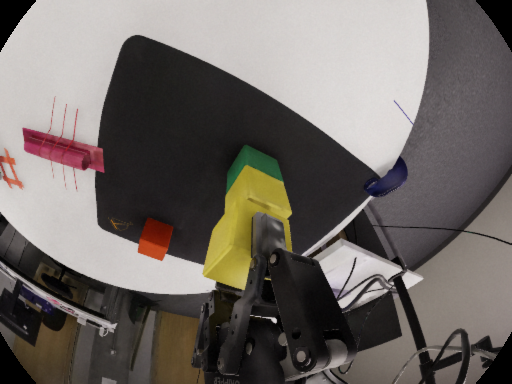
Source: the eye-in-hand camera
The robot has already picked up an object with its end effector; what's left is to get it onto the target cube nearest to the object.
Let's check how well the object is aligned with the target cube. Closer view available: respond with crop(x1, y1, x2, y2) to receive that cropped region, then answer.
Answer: crop(140, 100, 330, 290)
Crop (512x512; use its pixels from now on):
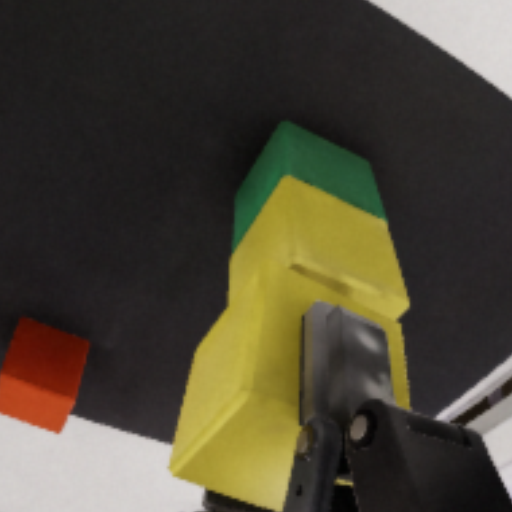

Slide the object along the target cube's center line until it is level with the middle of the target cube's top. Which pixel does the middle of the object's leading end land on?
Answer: (293, 309)

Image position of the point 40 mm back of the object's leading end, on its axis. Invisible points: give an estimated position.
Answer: (287, 441)

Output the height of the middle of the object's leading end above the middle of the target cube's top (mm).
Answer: 12.3 mm

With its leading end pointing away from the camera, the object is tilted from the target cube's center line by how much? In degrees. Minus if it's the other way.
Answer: 4

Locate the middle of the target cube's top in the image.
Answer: (317, 328)

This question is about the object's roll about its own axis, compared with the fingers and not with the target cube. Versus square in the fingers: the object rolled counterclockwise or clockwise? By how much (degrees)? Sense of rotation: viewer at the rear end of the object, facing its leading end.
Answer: 0°

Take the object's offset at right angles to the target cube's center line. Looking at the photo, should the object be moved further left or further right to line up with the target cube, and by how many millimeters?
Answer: Further right, 7.4 mm

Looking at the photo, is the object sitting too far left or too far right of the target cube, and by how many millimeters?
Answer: Too far left, 7.4 mm

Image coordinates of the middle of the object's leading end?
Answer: (295, 336)

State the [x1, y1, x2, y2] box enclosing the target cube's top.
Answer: [225, 258, 412, 381]

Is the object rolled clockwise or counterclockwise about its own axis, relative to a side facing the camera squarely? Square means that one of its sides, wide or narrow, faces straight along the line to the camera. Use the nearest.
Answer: clockwise

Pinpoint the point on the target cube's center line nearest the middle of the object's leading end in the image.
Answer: (319, 355)

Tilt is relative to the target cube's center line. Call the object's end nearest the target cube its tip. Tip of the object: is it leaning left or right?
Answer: Right.

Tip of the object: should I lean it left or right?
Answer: Left.

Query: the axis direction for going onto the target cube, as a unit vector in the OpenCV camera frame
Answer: [-0.07, -0.65, 0.76]

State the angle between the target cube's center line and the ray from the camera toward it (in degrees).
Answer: 49°

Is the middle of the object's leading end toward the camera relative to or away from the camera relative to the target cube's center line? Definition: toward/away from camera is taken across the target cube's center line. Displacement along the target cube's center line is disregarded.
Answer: toward

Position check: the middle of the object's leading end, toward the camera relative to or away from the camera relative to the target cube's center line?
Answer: toward
